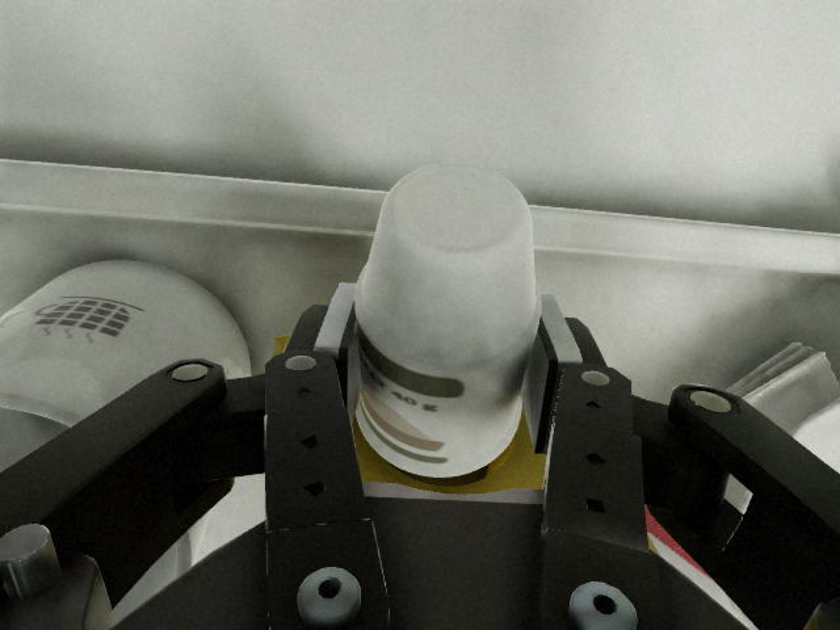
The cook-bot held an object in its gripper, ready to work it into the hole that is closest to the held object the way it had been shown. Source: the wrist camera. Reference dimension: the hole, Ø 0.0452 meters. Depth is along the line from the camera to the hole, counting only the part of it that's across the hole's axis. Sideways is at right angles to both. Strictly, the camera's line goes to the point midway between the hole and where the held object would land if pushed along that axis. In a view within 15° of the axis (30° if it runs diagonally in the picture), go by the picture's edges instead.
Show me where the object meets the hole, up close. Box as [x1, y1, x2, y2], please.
[250, 150, 680, 580]
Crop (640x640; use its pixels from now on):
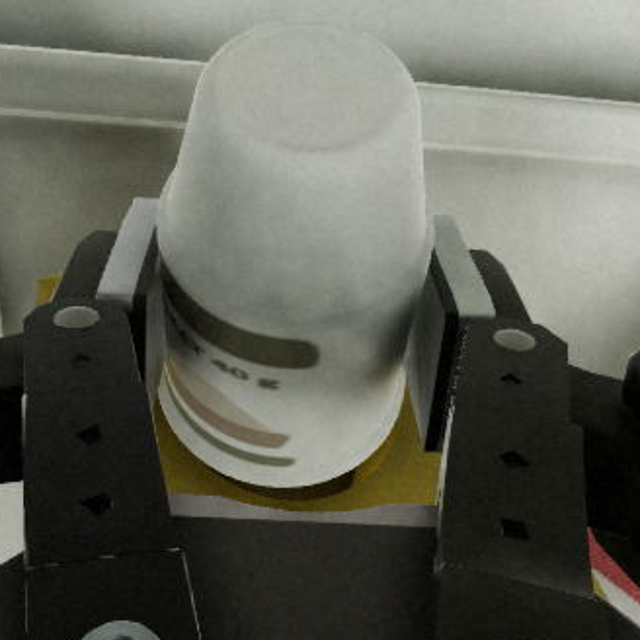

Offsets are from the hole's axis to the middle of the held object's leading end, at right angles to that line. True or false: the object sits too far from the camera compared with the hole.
False

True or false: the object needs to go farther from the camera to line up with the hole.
True

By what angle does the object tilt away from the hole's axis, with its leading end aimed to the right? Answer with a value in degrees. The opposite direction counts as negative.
11
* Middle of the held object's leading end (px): (280, 372)
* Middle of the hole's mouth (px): (283, 381)
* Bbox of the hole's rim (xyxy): [162, 277, 400, 500]
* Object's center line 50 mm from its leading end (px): (298, 188)
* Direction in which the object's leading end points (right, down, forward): [-0.03, 0.60, 0.80]
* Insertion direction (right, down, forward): [-0.23, 0.56, 0.80]
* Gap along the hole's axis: 8 mm
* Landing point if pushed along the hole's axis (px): (269, 391)
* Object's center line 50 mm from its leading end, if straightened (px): (372, 204)
